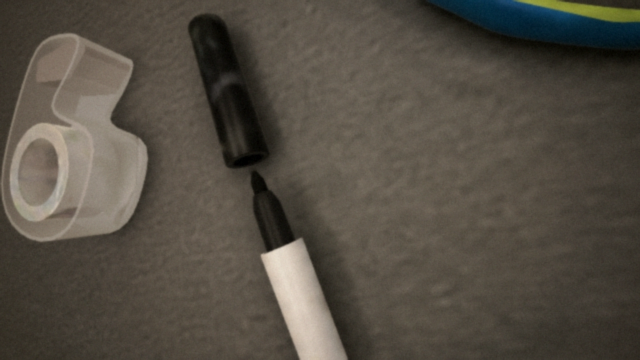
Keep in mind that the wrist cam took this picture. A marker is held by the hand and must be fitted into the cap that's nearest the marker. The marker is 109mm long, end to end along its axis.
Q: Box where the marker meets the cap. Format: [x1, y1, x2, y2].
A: [150, 100, 340, 290]
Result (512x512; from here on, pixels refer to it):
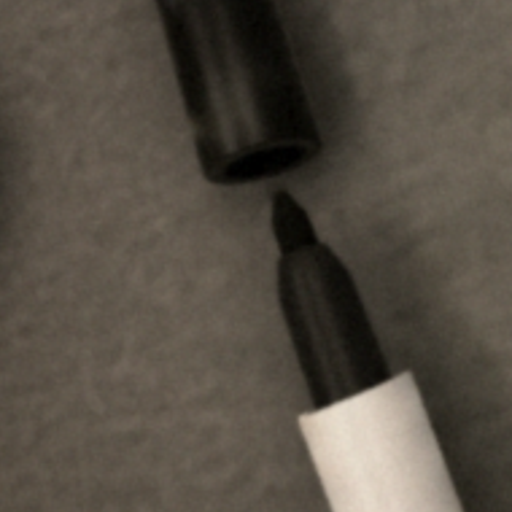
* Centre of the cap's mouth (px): x=265, y=162
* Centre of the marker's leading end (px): x=279, y=193
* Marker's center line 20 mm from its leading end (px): x=346, y=366
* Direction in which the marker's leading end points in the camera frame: [-0.38, -0.91, 0.13]
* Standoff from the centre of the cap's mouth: 6 mm
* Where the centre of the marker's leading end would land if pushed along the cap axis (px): x=262, y=140
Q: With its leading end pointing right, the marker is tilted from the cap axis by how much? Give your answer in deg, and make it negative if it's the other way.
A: -3.3
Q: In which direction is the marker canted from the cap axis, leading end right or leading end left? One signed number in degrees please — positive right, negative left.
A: -3.3
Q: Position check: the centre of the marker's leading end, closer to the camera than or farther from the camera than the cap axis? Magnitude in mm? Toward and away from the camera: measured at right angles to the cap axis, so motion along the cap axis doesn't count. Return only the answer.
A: 9 mm closer
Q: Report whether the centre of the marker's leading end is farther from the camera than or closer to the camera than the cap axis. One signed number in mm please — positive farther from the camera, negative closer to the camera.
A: -9
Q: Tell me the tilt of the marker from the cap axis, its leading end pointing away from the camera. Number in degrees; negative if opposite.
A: -0.3
